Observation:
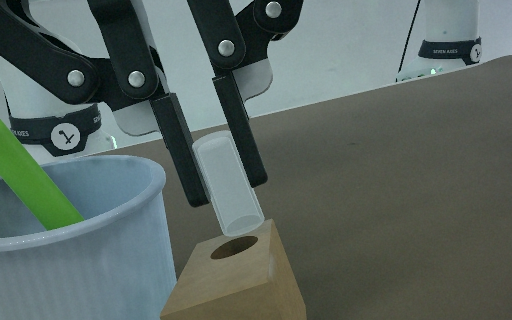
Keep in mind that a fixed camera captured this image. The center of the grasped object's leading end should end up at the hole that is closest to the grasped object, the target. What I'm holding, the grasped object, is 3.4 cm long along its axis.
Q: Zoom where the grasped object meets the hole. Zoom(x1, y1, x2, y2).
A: zoom(150, 100, 350, 300)
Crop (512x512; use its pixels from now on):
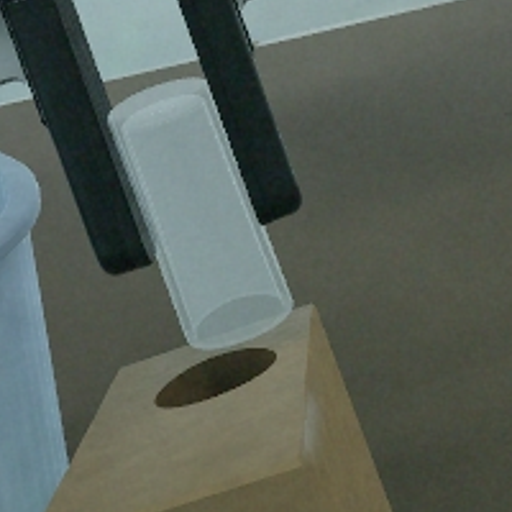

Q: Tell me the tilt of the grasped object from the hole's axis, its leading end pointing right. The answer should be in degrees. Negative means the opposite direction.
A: -0.2

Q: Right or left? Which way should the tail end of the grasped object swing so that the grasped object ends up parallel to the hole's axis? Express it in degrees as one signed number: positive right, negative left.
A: -0.2

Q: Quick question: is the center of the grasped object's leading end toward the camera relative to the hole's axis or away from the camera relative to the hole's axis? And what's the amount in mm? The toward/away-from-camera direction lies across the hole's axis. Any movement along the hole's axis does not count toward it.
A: 7.0 mm away

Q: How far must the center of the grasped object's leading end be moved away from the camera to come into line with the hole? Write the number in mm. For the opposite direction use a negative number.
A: -7.0

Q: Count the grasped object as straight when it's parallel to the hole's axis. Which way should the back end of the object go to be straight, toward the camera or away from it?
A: Away from the camera, by 9.7°.

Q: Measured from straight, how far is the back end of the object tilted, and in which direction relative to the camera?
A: 9.7°, toward the camera
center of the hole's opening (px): (215, 376)
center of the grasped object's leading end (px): (239, 319)
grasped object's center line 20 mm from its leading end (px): (192, 193)
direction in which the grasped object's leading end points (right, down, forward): [0.31, 0.90, 0.31]
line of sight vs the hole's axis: 73.1°
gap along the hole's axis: 4.3 mm
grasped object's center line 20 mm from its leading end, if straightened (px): (189, 188)
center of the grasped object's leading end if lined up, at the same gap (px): (204, 347)
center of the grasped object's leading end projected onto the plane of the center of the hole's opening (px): (250, 346)
